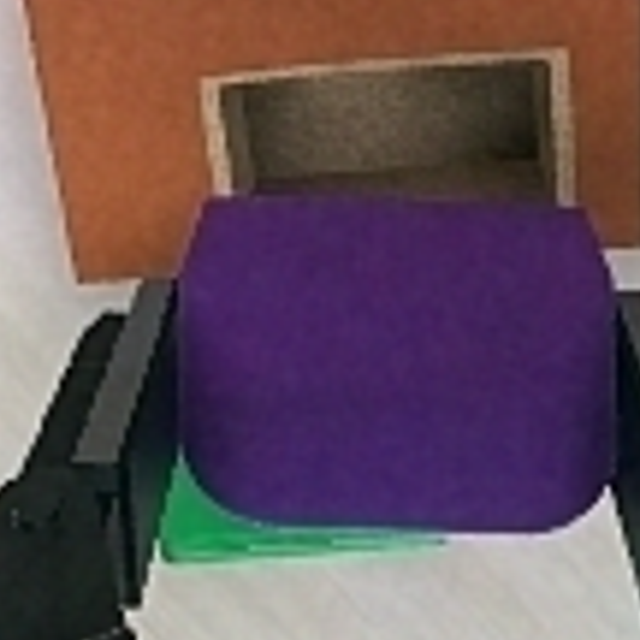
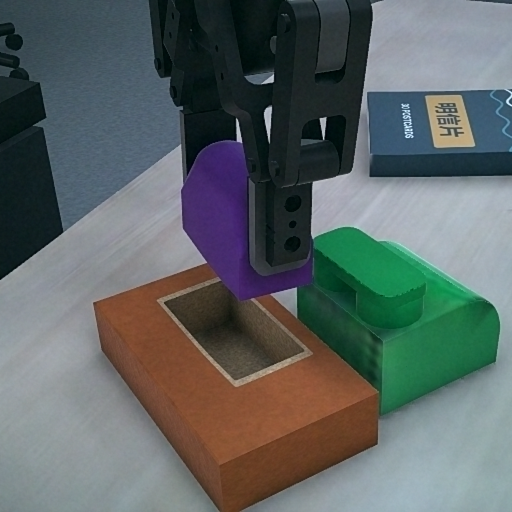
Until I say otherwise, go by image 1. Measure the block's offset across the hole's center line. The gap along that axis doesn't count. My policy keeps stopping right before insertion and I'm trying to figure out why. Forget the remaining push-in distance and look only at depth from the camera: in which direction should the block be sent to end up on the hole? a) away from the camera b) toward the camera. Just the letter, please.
b
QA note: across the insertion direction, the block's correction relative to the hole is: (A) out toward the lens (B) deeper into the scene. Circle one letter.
A
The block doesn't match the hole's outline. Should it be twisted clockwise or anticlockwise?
anticlockwise
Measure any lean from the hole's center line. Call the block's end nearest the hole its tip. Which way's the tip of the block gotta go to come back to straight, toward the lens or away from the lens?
Away
